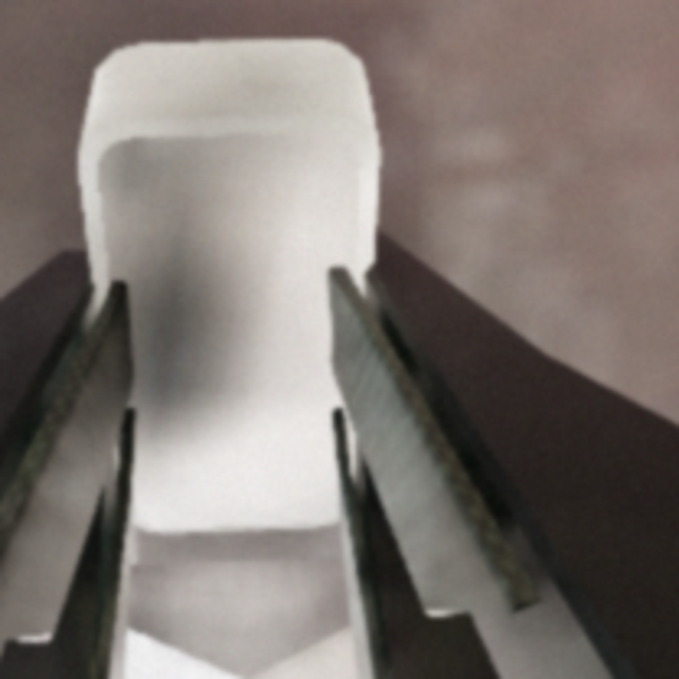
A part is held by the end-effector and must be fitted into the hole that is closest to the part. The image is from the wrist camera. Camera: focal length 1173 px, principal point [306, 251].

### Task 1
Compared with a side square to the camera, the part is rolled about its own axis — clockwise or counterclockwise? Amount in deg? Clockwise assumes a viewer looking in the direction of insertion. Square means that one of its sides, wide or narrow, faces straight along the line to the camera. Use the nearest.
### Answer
1° clockwise

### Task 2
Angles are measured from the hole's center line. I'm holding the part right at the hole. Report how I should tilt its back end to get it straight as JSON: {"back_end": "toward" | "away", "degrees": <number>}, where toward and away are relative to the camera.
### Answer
{"back_end": "away", "degrees": 4}

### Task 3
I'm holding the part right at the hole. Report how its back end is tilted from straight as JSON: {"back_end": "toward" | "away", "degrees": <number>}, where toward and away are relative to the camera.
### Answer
{"back_end": "toward", "degrees": 4}

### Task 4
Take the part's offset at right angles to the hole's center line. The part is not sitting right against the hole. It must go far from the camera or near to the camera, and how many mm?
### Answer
Far from the camera, by 3.6 mm.

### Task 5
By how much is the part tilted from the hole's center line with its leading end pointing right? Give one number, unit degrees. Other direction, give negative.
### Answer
1

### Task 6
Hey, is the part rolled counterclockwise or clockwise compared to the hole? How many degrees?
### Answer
1° clockwise
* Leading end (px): [240, 482]
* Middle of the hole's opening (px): [242, 501]
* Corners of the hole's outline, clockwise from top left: [125, 450], [355, 445], [371, 557], [113, 565]
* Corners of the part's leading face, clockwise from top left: [142, 435], [337, 430], [347, 534], [133, 541]
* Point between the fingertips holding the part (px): [237, 322]
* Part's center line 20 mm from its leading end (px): [234, 315]
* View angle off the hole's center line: 46°
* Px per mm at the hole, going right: 10.2
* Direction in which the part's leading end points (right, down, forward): [-0.01, 0.81, 0.59]
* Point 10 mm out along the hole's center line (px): [241, 422]
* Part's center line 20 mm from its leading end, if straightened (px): [239, 306]
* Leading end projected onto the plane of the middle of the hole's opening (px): [240, 527]
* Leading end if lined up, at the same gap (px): [241, 456]
